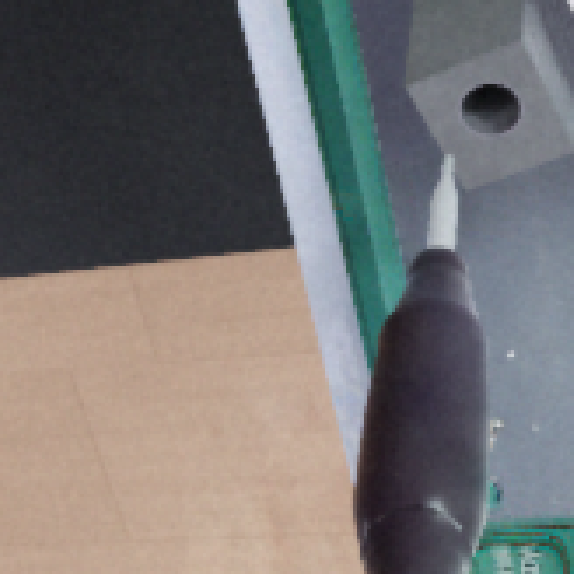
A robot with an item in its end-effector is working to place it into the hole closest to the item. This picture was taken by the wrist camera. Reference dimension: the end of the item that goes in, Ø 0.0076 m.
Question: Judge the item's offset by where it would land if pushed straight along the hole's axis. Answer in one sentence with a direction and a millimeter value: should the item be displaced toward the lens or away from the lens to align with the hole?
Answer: It should be displaced 2.8 mm toward the lens.
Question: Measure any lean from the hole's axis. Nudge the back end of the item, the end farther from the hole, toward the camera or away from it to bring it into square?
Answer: Away from it
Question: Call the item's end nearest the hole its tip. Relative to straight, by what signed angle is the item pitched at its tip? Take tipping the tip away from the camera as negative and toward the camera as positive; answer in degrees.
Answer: -15.1°
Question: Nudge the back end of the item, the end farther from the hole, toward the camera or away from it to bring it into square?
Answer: Away from it
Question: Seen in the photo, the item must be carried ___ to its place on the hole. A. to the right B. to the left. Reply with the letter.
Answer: A
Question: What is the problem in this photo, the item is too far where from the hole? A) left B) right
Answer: A
